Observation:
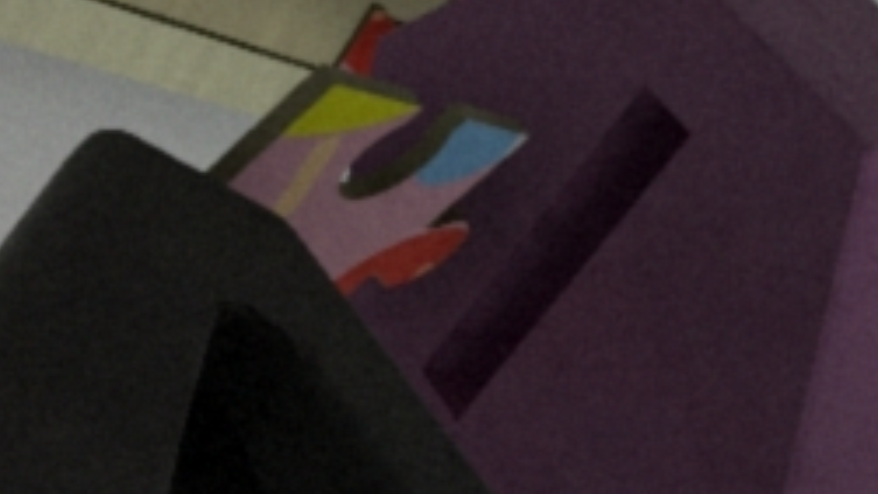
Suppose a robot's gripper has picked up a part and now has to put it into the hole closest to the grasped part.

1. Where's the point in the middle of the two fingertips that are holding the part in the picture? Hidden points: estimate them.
(169, 240)
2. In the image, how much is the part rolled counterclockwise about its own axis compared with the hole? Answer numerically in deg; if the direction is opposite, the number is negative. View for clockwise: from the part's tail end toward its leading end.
-7
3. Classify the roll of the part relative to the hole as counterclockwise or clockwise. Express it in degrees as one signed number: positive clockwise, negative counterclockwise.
7
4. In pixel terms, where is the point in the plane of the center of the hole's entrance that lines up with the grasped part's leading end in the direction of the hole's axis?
(466, 248)
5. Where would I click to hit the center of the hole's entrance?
(547, 259)
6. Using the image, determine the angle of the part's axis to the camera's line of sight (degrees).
27°
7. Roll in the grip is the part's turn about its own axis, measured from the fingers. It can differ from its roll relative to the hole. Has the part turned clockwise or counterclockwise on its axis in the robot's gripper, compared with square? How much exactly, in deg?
Clockwise, 1°
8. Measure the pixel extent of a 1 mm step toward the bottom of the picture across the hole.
11.9
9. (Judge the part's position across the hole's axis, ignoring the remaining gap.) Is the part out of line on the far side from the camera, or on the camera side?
On the far side from the camera, 9 mm.
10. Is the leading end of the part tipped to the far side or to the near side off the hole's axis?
Far side
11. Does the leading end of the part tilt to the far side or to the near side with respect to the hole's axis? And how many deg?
Far side, 15°
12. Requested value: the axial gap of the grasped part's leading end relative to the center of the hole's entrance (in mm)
3 mm
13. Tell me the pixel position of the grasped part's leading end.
(444, 247)
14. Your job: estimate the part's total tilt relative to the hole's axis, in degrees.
15°
